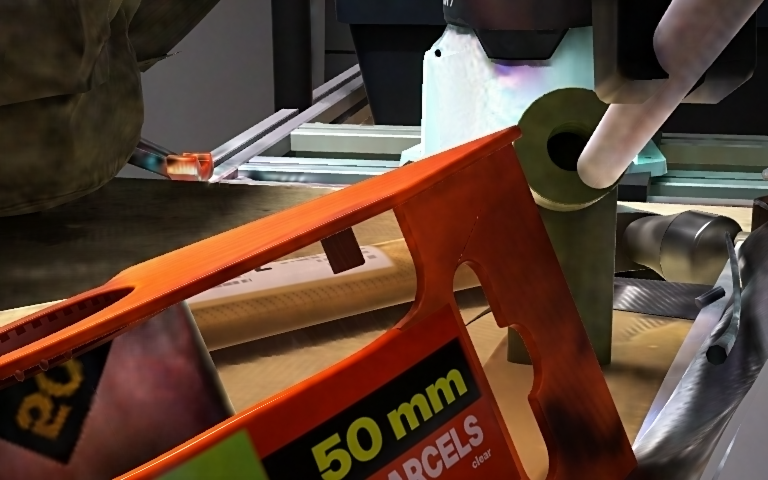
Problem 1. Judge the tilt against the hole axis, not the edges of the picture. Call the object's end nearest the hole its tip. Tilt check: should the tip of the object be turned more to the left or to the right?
right
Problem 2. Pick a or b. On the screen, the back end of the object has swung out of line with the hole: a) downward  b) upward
b
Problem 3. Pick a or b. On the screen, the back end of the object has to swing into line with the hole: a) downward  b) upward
a
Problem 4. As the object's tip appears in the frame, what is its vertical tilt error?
Tip tilted down
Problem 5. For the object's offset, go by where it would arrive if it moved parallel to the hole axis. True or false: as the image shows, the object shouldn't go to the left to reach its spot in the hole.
False
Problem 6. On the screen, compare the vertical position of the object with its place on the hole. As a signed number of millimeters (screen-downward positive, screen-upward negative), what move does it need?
-4.9 mm
